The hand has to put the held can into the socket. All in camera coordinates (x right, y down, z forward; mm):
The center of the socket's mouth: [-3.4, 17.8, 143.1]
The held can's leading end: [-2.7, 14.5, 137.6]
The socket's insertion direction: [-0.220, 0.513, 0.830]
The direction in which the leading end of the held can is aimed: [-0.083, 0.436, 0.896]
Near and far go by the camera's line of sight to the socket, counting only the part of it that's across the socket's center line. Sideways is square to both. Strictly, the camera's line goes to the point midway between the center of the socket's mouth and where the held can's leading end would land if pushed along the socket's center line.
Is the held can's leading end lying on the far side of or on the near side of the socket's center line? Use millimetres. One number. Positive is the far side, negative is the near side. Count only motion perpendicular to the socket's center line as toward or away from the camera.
0
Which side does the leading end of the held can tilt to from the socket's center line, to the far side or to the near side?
Far side
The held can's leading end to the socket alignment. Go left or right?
Right
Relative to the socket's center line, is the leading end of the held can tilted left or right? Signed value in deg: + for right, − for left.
5
